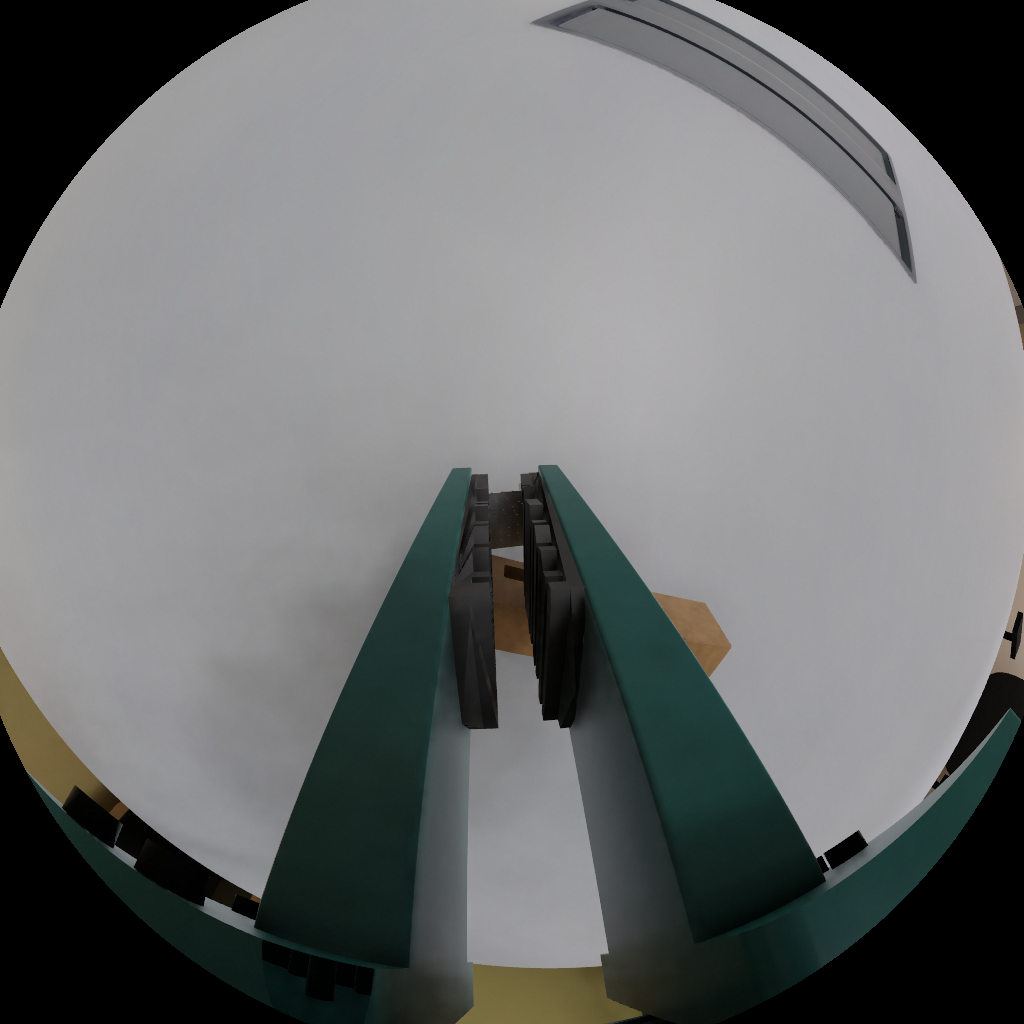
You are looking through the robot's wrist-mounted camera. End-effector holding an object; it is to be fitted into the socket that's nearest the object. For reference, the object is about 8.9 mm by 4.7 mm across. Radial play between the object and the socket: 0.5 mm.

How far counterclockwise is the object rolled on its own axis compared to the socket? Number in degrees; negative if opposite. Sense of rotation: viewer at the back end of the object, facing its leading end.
12
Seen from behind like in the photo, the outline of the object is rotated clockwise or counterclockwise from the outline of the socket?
counterclockwise
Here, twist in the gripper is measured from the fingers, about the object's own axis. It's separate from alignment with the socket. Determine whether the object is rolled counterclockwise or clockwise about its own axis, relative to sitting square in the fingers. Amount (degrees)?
Counterclockwise, 9°
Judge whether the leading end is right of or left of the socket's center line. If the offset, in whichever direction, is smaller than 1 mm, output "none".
Left
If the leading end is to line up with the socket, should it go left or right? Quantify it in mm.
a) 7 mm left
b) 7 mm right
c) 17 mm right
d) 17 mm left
b
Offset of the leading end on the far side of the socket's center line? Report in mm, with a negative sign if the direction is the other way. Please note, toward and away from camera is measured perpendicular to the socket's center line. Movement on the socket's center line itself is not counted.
-2
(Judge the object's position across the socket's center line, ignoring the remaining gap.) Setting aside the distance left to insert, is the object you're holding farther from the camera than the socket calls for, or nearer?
Nearer
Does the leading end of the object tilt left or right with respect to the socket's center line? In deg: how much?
Right, 16°
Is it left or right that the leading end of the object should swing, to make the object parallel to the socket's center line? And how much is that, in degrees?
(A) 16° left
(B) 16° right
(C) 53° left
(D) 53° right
A
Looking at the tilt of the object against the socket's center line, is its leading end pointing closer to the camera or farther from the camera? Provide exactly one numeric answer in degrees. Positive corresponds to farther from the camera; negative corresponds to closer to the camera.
4
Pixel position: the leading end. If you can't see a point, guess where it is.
(504, 542)
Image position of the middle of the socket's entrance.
(523, 575)
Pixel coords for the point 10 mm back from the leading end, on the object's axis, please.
(503, 502)
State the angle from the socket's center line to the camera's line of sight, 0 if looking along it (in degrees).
58°
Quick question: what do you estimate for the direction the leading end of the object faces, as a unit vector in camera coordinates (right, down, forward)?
[0.02, 0.91, 0.42]
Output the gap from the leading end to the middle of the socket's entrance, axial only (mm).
8 mm
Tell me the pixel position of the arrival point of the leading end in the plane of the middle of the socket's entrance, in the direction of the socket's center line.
(495, 570)
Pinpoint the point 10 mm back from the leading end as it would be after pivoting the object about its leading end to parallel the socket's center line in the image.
(516, 504)
